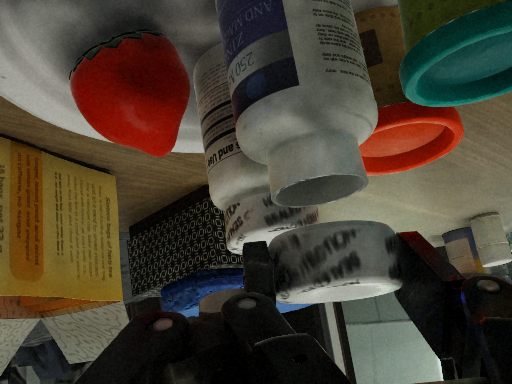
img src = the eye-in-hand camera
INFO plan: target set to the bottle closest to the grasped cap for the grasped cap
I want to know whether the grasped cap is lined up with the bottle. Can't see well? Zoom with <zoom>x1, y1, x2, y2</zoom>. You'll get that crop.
<zoom>220, 120, 420, 320</zoom>
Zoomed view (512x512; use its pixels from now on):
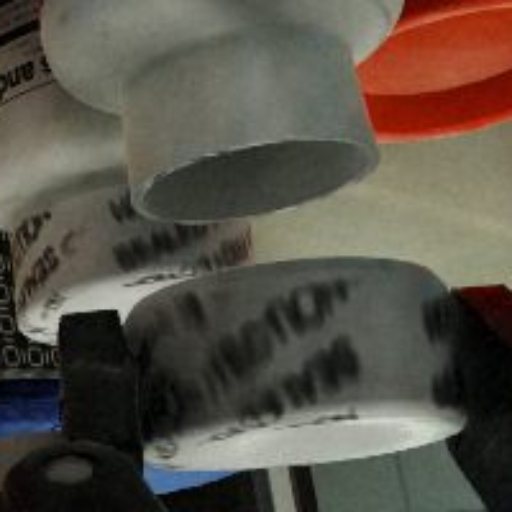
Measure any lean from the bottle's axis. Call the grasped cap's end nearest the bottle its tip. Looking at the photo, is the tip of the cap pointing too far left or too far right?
It's pointing too far right.
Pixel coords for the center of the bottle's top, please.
[255, 184]
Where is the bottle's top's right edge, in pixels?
[382, 159]
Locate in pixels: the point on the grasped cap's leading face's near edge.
[274, 258]
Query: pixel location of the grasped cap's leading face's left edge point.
[124, 316]
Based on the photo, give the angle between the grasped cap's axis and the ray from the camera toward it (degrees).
77 degrees
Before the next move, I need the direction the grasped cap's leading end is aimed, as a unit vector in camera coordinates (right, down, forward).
[-0.08, -0.95, 0.31]
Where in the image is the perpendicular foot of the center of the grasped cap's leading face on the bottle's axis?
[277, 299]
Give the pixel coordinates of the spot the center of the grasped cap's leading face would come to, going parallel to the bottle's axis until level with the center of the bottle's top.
[259, 182]
